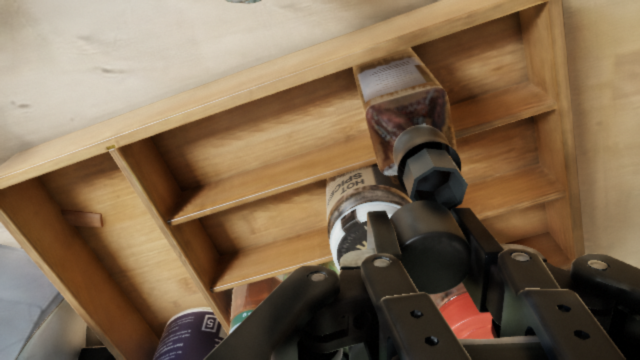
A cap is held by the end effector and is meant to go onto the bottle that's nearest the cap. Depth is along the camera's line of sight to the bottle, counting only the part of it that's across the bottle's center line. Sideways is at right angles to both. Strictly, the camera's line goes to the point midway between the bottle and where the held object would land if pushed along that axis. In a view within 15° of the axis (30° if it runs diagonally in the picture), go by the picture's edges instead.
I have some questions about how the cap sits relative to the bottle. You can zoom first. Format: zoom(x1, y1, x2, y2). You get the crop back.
zoom(340, 110, 540, 310)
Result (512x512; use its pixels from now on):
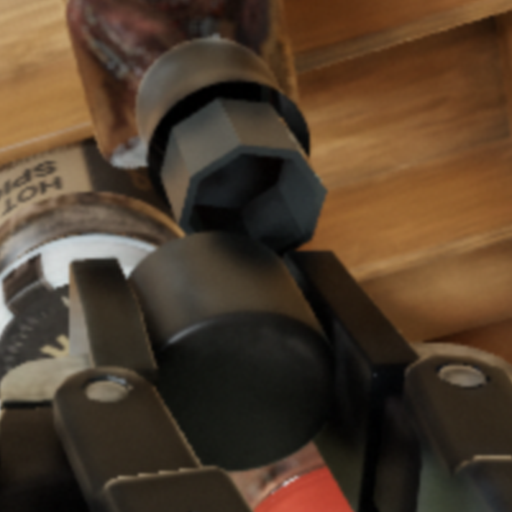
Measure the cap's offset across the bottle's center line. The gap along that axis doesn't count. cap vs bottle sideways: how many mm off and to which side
11.5 mm, left
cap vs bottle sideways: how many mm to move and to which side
11.5 mm, right
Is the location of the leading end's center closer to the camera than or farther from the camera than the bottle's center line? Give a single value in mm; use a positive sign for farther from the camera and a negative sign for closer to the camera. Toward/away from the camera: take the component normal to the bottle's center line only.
8.2
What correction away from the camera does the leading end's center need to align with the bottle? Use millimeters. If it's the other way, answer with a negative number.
-8.2
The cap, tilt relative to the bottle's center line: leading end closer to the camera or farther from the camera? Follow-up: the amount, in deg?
Closer, 1 degree
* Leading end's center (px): [205, 307]
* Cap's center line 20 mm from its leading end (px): [237, 396]
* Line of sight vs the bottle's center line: 33 degrees
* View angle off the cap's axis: 38 degrees
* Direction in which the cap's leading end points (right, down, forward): [-0.02, -0.49, 0.87]
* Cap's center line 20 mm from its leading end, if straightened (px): [235, 395]
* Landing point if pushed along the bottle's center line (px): [195, 279]
